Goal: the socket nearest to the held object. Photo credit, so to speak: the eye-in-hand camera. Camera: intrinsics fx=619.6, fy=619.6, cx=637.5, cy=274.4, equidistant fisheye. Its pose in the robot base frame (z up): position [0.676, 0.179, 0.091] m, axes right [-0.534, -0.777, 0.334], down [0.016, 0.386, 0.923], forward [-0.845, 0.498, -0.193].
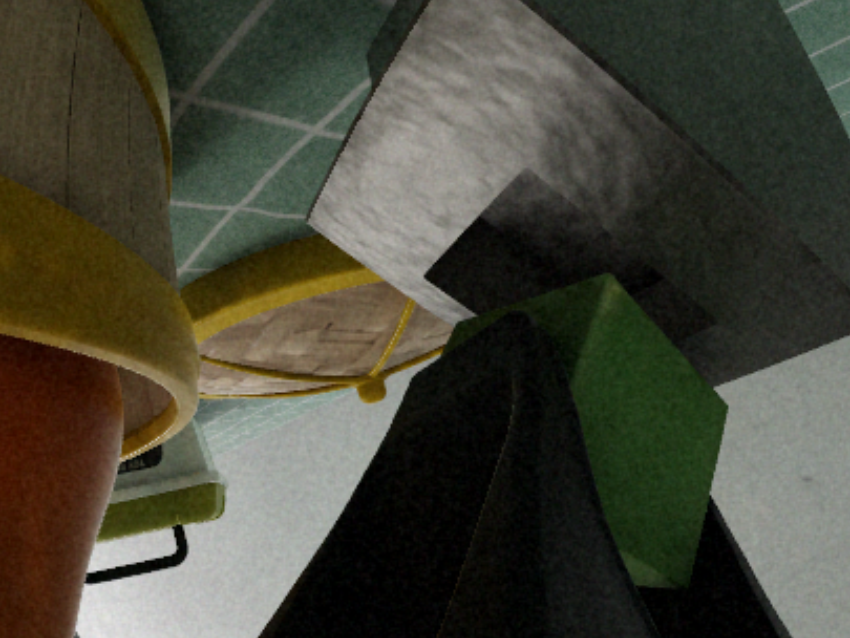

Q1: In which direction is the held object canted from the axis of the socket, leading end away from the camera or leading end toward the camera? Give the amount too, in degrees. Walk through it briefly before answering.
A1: If it were straight, the held object would be seen about 59° from end-on
It's seen about 58° from end-on
Its tail end leans 59 - 58 = 1° toward the camera, so its leading end points away from the camera
=> away, 1 degree
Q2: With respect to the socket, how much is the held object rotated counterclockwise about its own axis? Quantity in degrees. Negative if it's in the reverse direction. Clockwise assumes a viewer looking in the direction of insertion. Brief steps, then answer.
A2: Across its leading end, its midline runs from (523, 294) to (647, 417)
Matched to the socket, that would run from (507, 302) to (665, 413)
So it's rolled about 14° clockwise
=> -14
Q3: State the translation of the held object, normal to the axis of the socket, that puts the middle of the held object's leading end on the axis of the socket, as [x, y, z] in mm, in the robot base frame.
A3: [7.6, 0.2, -7.2]
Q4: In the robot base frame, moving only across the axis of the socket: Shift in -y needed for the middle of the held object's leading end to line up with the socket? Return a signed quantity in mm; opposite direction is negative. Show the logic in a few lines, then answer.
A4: Move right ≈ -8.8 mm, along [-0.55, -0.55, 0.63]
Move away from the camera ≈ -5.7 mm, along [-0.49, 0.82, 0.30]
y: -8.8 × -0.55 + -5.7 × 0.82 = 0.2 mm
=> -0.2
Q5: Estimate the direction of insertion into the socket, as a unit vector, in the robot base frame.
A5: [-0.68, -0.14, -0.72]
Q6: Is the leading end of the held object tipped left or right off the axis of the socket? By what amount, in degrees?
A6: right, 1 degree
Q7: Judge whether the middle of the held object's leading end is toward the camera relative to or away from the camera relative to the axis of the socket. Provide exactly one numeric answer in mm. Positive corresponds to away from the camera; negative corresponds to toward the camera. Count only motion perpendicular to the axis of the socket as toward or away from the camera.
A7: 5.7
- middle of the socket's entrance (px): (558, 297)
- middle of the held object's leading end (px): (590, 362)
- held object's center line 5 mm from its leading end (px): (581, 386)
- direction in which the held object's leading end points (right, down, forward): [0.25, -0.71, 0.65]
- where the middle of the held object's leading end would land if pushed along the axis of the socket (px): (600, 334)
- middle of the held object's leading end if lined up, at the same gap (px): (546, 325)
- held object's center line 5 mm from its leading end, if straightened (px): (582, 387)
